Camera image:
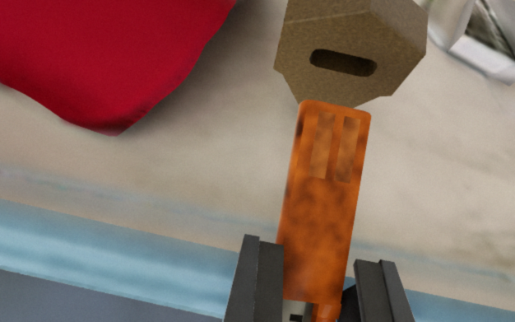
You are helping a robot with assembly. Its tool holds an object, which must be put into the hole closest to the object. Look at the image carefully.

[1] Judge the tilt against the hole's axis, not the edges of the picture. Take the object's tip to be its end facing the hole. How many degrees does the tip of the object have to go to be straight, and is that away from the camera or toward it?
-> 18°, away from the camera
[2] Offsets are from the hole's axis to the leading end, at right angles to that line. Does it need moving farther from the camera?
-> Yes.
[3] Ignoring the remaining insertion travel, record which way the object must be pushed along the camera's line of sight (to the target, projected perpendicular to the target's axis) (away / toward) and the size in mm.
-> Away, 9 mm
